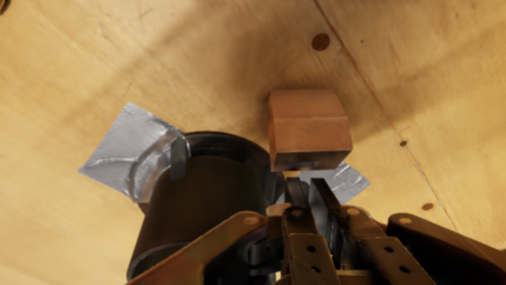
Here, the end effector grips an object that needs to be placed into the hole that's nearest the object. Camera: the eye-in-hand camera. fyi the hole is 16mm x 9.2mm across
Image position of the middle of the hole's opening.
(301, 164)
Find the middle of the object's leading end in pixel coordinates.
(301, 181)
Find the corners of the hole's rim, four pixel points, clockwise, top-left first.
(287, 162), (318, 161), (314, 167), (285, 168)
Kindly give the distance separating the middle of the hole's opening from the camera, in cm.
16.6 cm
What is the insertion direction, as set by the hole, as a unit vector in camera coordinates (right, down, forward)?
[-0.05, -0.92, 0.38]
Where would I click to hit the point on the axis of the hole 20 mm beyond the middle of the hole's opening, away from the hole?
(305, 203)
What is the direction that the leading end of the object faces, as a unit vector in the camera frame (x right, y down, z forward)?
[0.01, -0.93, 0.37]
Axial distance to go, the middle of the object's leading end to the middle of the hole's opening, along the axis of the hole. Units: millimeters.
5.1 mm
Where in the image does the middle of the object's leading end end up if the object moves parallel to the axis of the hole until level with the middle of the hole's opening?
(300, 172)
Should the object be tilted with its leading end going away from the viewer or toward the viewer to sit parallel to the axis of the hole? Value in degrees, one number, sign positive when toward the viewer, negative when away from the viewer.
0
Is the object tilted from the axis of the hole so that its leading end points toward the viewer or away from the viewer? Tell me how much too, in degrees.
0°
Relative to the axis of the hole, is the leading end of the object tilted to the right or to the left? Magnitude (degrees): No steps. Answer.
3° right
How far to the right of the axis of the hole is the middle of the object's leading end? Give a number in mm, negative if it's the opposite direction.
-1.2
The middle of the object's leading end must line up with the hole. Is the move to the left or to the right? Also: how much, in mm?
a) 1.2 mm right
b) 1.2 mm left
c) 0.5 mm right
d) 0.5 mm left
a
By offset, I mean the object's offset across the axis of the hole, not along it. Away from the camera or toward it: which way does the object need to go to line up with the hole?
toward
